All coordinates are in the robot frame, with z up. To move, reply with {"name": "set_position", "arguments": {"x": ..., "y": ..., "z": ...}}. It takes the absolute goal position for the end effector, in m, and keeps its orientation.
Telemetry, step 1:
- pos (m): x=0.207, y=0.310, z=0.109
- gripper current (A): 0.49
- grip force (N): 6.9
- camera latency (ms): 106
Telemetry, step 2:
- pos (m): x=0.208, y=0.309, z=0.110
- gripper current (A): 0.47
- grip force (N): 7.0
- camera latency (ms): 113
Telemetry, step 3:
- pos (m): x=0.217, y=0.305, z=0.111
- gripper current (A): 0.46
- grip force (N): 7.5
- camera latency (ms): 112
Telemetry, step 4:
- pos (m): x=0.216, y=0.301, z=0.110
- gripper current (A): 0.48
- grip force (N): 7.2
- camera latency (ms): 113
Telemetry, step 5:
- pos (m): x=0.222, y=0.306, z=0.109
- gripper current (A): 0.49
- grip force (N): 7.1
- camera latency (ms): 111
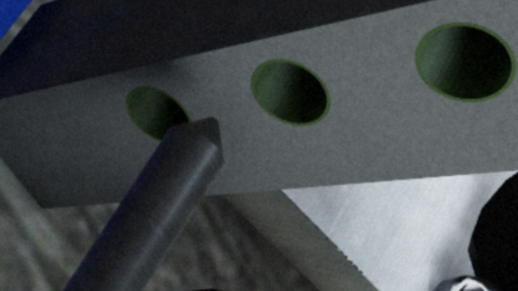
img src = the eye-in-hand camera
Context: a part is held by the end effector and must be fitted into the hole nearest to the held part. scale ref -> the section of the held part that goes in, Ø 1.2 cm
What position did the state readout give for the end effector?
x=0.222, y=0.306, z=0.109

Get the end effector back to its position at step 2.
{"name": "set_position", "arguments": {"x": 0.208, "y": 0.309, "z": 0.110}}
